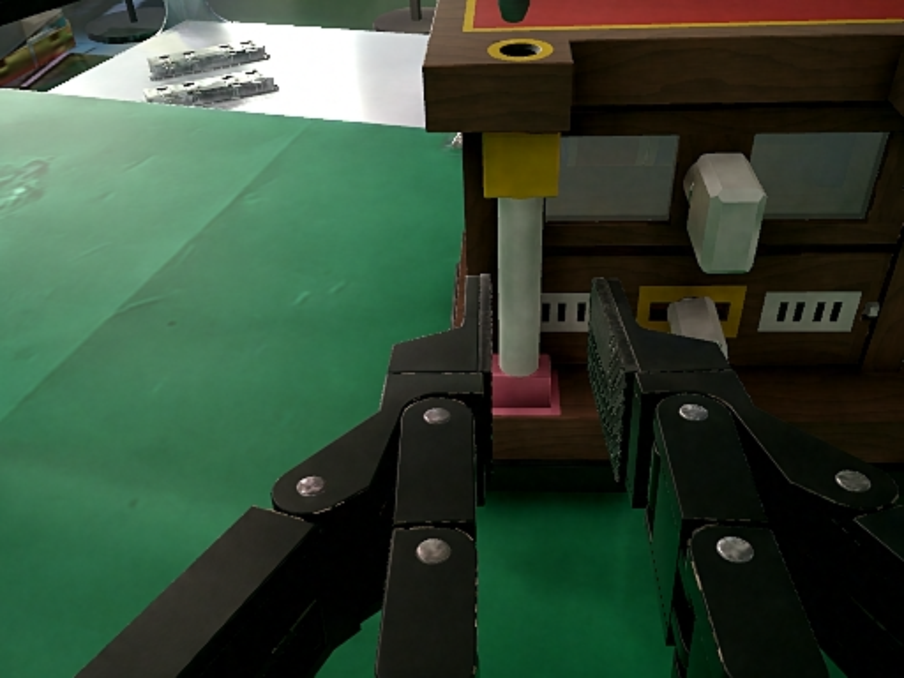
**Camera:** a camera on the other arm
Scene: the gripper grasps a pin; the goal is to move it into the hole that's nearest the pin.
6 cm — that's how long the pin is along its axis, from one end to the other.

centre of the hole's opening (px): (520, 49)
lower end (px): (512, 19)
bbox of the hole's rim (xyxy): [502, 43, 538, 55]
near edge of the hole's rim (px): (520, 55)
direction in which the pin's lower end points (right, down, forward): [-0.01, 0.73, 0.69]
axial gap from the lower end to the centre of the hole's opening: 7.6 mm
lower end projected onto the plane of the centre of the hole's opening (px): (512, 59)

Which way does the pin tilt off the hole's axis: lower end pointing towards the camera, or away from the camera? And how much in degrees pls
6 degrees away

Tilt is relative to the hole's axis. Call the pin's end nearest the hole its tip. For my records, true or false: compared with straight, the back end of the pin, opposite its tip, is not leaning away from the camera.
True

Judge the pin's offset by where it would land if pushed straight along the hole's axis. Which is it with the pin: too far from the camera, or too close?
Too close to the camera, 5.8 mm.
